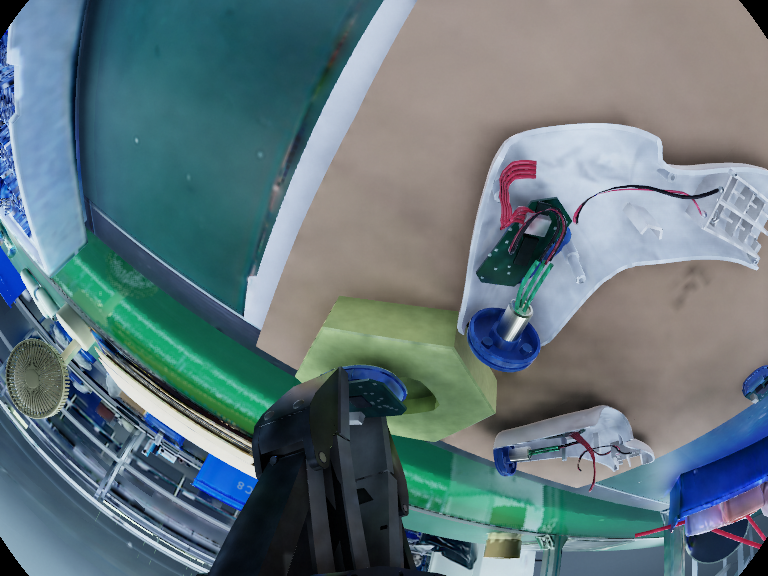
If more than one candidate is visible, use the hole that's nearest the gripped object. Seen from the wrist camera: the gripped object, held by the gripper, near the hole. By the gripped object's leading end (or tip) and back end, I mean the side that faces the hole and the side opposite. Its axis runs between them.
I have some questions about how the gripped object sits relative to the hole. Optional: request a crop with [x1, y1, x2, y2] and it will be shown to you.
[220, 230, 520, 530]
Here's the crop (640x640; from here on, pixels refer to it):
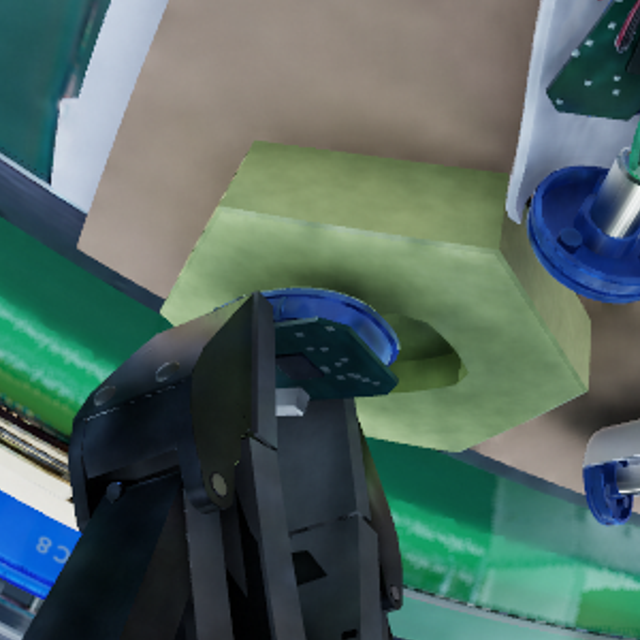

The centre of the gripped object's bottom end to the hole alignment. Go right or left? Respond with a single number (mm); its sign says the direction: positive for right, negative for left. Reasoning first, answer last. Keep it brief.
Leading end at [300, 328], hole at [361, 359]
Gap along the axis ≈ 4.8 mm
Pushed straight in, it lands at [306, 311]
Its miss has a component of 67.0 px left
Scale that way ≈ 4.14 px/mm
Offset = 67.0 / 4.14 = 16.2 mm
=> +16.2

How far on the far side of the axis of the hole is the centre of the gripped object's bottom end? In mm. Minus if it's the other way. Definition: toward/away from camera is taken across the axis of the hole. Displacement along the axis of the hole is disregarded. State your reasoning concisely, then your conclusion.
Leading end at [300, 328], hole at [361, 359]
Gap along the axis ≈ 4.8 mm
Pushed straight in, it lands at [306, 311]
Its miss has a component of 28.9 px towards the camera
Scale that way ≈ 2.05 px/mm
Offset = 28.9 / 2.05 = 14.1 mm
=> -14.1
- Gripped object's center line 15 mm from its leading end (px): [280, 382]
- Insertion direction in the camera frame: [0.25, -0.63, 0.74]
